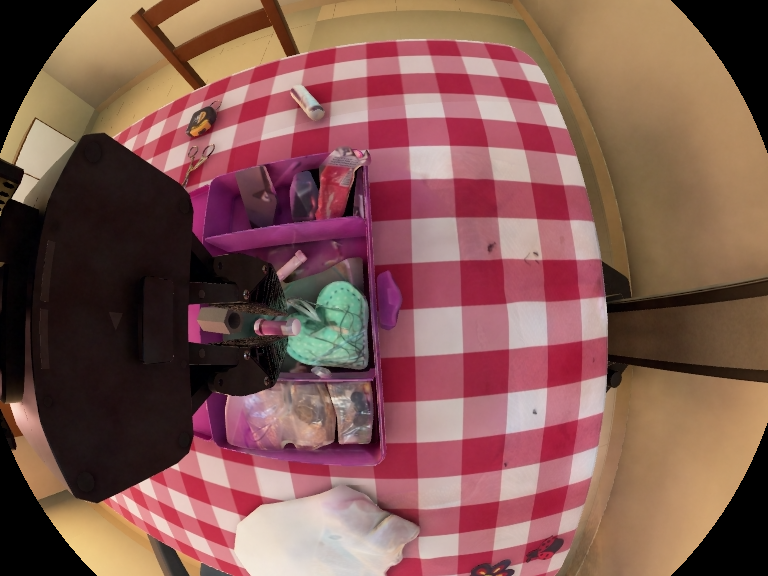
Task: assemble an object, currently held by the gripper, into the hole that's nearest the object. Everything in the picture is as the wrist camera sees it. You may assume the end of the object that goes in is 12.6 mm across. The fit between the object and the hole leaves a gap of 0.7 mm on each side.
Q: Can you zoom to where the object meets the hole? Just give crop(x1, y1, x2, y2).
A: crop(190, 250, 310, 370)
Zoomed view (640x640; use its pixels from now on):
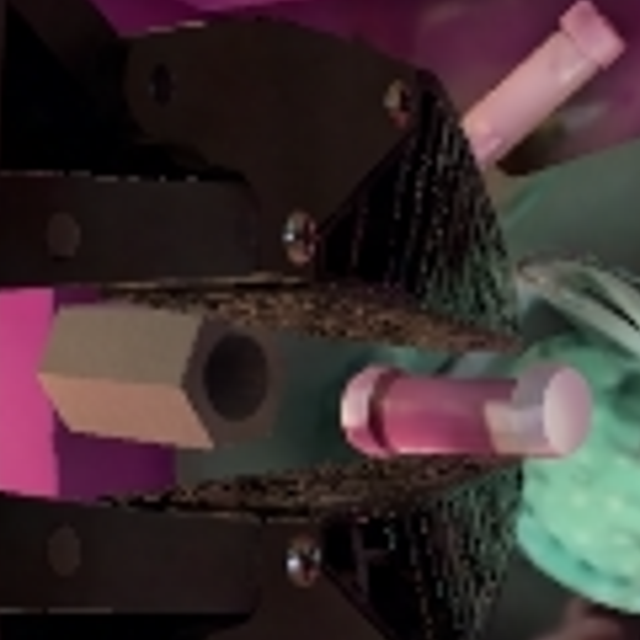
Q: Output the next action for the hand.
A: Shift the object 3.4 mm toward the top of the picture and 1.9 mm further from the camera. Then slide it straight in.
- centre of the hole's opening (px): x=237, y=377
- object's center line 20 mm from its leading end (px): x=476, y=417
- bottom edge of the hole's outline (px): x=234, y=422
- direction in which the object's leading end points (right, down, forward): [-0.95, 0.03, 0.30]
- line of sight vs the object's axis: 47°
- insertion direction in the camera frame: [-0.95, 0.02, 0.31]
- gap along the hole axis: 31.8 mm
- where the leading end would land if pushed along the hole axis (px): x=226, y=398
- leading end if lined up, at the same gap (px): x=379, y=387
